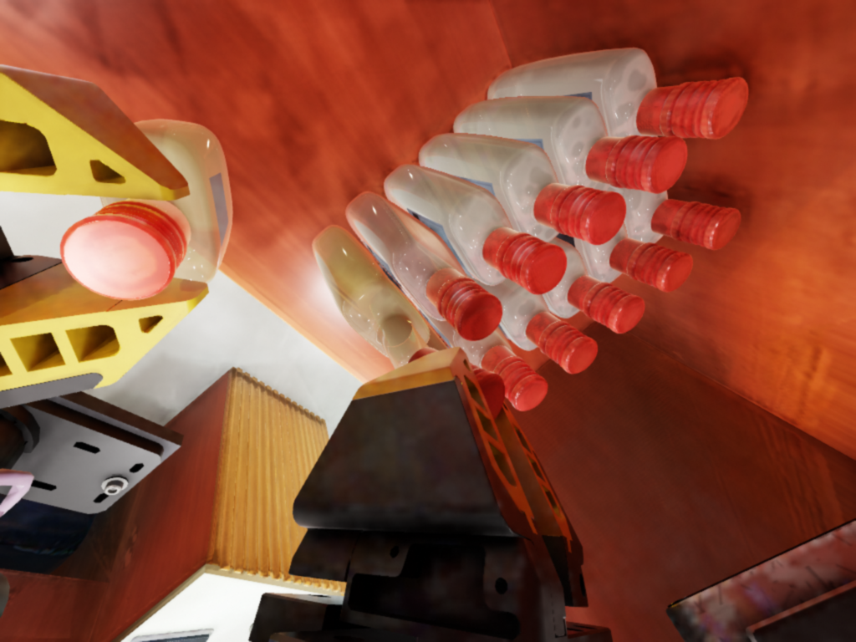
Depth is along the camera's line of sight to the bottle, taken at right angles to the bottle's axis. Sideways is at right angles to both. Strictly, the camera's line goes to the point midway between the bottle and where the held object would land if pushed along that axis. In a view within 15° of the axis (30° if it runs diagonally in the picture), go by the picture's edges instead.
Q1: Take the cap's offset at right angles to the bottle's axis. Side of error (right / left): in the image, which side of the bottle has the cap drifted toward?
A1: Right
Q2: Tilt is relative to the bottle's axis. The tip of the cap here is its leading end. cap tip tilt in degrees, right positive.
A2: -21
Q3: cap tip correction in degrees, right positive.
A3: 21
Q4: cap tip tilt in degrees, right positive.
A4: -21
